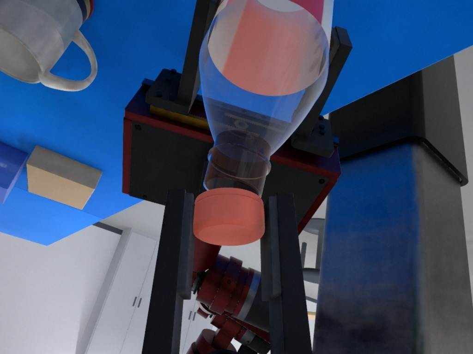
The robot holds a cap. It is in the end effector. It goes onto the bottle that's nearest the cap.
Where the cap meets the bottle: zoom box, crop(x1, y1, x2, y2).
crop(150, 150, 280, 280)
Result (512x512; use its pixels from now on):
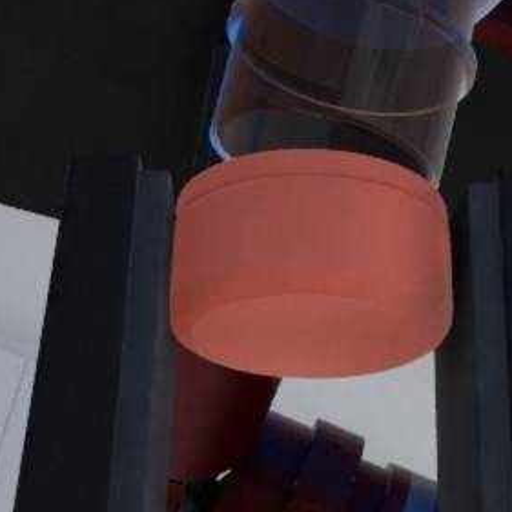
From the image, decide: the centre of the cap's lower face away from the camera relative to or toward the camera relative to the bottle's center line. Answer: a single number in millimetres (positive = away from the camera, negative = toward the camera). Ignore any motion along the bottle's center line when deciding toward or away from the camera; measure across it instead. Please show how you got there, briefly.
Leading end at (312, 209), bottle at (323, 161)
Gap along the axis ≈ 3.8 mm
Pushed straight on, it lands at (319, 178)
Its miss has a component of 16.7 px away from the camera
Scale that way ≈ 3.49 px/mm
Offset = 16.7 / 3.49 = 4.8 mm
=> 4.8
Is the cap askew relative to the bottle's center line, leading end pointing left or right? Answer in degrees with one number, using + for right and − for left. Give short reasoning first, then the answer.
Leading end at (312, 209)
10 mm back along its center line: (309, 294)
If it were straight, that would be at (291, 295)
The difference has a component of 18.0 px right
At about 9.44 px/mm, that's 18.0 / 9.44 = 1.9 mm
Its rear end leans asin(1.9 / 10) = 11° that way, so its leading end points left
=> -11
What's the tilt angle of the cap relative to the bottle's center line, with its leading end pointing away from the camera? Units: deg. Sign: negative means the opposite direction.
6
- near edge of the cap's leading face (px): (324, 144)
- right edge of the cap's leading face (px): (444, 218)
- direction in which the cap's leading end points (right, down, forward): [0.01, -0.86, 0.51]
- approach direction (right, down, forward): [0.21, -0.88, 0.43]
